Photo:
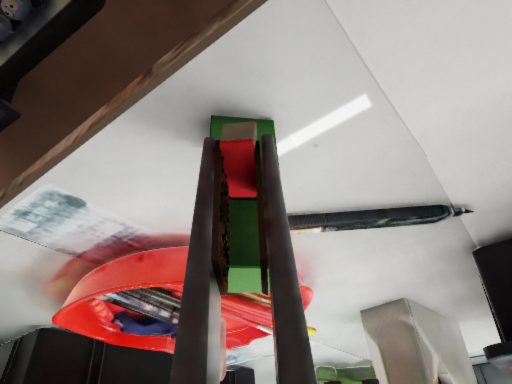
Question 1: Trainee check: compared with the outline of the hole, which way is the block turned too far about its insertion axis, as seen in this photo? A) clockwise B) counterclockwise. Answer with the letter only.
A

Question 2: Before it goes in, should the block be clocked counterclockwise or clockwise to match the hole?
counterclockwise

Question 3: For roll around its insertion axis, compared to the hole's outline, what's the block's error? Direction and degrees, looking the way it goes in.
Clockwise 9°

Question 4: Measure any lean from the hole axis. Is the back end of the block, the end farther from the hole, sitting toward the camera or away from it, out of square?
Toward the camera

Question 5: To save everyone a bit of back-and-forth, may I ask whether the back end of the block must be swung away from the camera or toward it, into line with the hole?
Away

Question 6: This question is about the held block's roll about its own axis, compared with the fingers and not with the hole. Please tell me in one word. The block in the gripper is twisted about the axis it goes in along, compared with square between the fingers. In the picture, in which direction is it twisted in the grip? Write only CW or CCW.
CW

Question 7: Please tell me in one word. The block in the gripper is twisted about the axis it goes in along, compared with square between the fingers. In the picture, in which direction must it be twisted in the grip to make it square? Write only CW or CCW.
CCW

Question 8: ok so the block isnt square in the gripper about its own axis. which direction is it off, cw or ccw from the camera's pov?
cw

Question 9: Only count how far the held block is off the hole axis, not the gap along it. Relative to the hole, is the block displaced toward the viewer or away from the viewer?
Toward the viewer

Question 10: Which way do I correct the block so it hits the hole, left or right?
left

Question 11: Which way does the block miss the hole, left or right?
right

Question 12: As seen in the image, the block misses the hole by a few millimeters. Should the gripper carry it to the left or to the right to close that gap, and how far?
To the left, 2 mm

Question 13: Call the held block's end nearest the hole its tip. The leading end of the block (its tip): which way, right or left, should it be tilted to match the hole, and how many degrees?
Left, 11°
